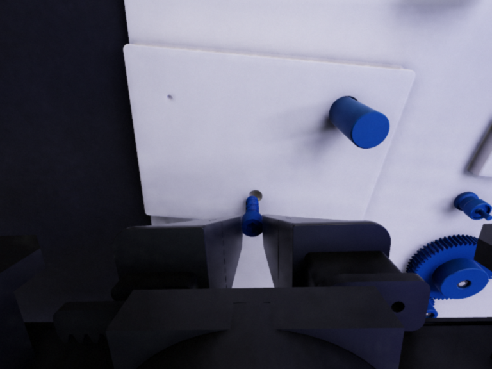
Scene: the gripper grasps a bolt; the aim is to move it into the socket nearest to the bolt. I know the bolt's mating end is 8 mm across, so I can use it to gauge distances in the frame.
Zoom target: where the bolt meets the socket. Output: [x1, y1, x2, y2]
[200, 160, 300, 260]
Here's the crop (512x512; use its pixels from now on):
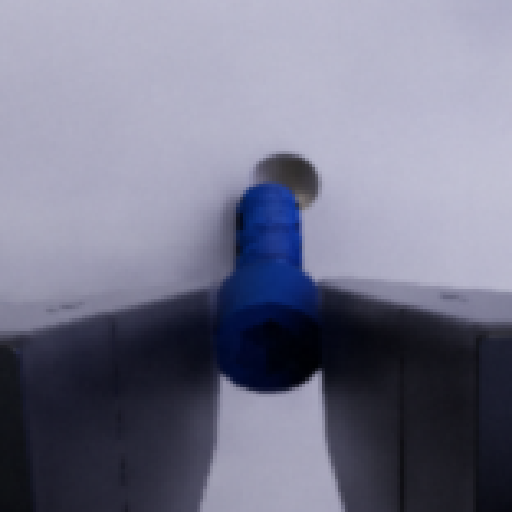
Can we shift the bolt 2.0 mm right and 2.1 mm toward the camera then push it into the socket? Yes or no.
Yes. It's already straight, so go ahead.
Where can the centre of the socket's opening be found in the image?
(284, 185)
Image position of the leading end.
(268, 209)
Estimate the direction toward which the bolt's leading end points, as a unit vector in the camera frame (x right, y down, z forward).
[0.02, -0.47, 0.88]
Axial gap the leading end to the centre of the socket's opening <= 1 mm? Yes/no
No
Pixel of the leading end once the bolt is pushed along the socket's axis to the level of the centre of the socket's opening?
(268, 198)
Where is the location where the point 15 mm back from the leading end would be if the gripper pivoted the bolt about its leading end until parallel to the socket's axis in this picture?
(267, 277)
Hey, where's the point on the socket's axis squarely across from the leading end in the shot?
(284, 195)
